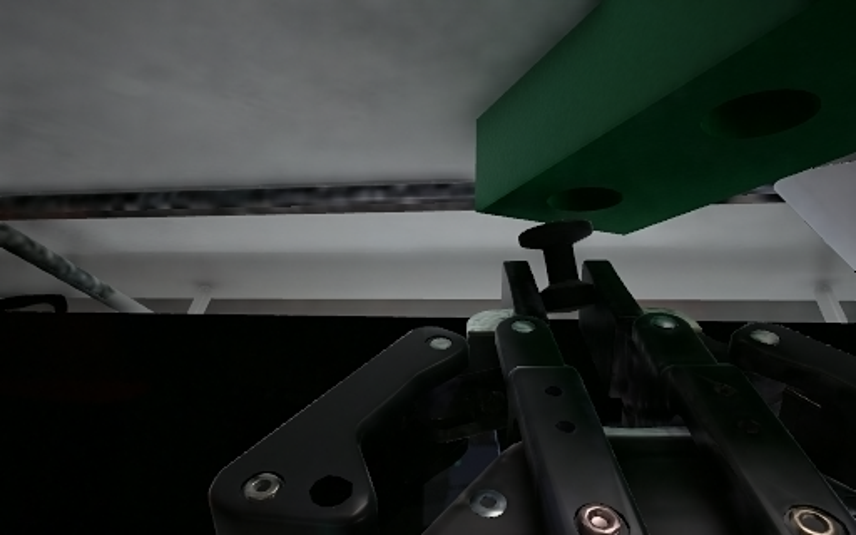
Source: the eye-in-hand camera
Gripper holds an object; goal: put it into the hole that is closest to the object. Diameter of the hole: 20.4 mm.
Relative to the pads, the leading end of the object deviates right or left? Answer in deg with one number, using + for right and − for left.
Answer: -8
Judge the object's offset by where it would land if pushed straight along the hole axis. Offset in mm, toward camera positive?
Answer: 4.8 mm
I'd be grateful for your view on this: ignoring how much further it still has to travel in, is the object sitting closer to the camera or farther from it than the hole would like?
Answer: closer
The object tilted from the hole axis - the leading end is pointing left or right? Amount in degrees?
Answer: left, 9°
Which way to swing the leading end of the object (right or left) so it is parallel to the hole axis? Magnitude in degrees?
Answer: right, 9°
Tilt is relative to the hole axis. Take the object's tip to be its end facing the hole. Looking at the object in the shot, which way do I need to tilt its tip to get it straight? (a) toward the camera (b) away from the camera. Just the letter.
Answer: b
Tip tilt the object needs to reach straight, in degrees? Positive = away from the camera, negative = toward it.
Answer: +5°
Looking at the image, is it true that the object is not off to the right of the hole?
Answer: Yes
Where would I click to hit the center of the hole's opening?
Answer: (584, 200)
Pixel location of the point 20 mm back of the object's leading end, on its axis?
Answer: (567, 301)
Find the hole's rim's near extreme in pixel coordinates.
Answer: (585, 187)
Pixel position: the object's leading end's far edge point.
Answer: (554, 235)
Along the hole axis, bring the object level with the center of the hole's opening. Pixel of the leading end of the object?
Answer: (553, 196)
